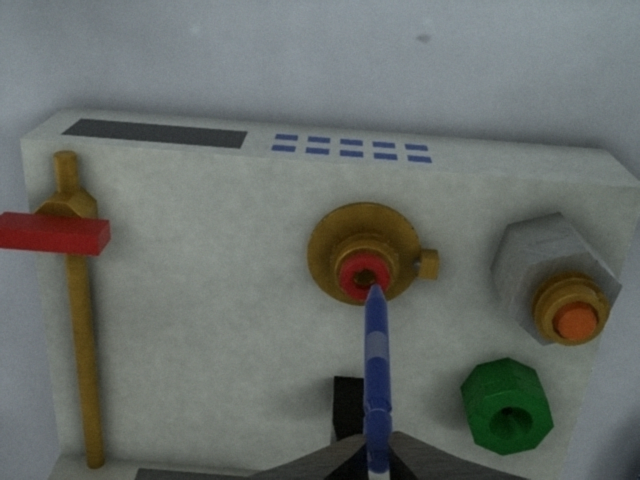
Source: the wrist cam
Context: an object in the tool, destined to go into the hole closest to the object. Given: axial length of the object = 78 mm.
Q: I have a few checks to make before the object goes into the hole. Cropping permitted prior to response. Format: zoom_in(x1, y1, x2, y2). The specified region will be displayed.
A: zoom_in(330, 240, 450, 360)
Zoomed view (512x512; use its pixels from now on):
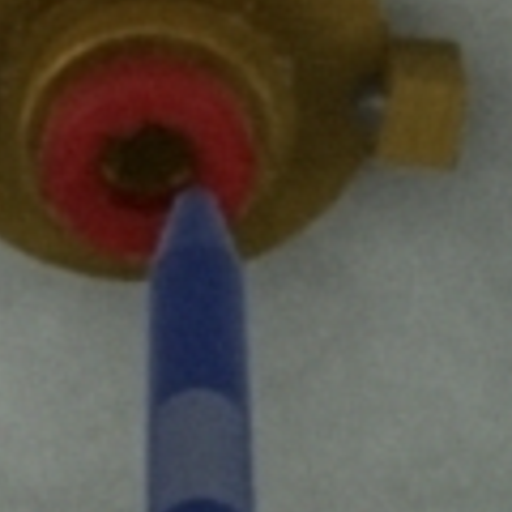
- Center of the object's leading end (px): (195, 204)
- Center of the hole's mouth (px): (148, 175)
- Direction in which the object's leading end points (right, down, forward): [0.06, -0.51, 0.86]
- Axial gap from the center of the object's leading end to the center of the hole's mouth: 8.3 mm
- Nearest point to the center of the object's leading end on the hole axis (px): (150, 226)

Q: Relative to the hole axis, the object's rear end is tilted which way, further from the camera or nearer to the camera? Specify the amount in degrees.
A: 5° further

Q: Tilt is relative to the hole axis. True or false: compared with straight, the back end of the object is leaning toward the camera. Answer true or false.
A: false

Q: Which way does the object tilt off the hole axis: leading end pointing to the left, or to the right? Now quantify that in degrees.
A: 2° right

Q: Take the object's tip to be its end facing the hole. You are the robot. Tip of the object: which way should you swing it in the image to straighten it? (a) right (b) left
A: b

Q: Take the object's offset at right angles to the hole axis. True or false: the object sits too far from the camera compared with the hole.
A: False

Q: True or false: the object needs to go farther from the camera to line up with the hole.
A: True
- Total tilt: 5°
